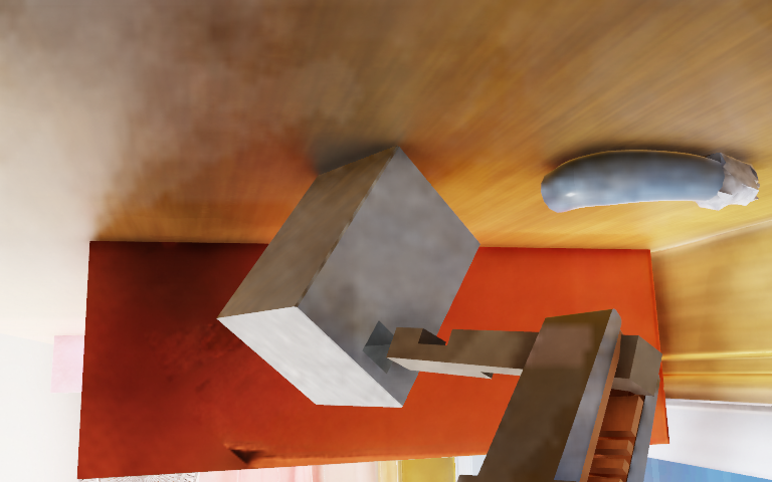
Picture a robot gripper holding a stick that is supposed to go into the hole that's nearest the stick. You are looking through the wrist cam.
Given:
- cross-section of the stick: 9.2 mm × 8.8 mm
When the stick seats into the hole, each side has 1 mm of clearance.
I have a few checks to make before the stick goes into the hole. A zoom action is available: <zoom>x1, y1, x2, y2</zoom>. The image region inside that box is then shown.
<zoom>350, 240, 560, 450</zoom>
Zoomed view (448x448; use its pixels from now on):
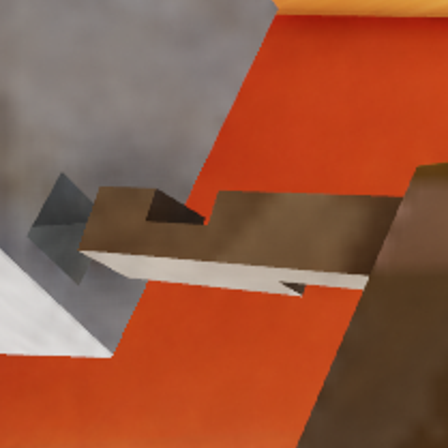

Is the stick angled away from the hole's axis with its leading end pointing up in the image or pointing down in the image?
up

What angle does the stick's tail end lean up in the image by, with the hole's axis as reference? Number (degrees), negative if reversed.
-5

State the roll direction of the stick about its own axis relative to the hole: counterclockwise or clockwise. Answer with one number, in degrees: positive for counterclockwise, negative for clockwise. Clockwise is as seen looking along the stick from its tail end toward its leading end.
14

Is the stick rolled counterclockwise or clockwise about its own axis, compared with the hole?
counterclockwise

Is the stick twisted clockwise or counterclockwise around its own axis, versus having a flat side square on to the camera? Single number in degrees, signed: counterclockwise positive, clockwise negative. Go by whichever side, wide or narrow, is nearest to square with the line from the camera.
-20

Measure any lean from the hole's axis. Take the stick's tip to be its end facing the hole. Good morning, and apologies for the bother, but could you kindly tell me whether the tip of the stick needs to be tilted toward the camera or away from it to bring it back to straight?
Toward

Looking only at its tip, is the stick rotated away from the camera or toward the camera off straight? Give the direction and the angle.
Away from the camera, 3°

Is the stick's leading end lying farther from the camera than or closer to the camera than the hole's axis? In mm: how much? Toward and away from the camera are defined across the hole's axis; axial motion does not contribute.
closer, 0.2 mm
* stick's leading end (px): (113, 232)
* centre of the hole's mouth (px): (70, 228)
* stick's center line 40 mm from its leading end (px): (351, 248)
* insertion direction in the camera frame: [-0.67, 0.16, 0.73]
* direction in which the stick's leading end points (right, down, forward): [-0.62, 0.08, 0.78]

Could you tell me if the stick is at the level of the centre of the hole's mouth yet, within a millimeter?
no
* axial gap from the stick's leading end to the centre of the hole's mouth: 8.7 mm
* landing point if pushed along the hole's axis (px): (69, 234)
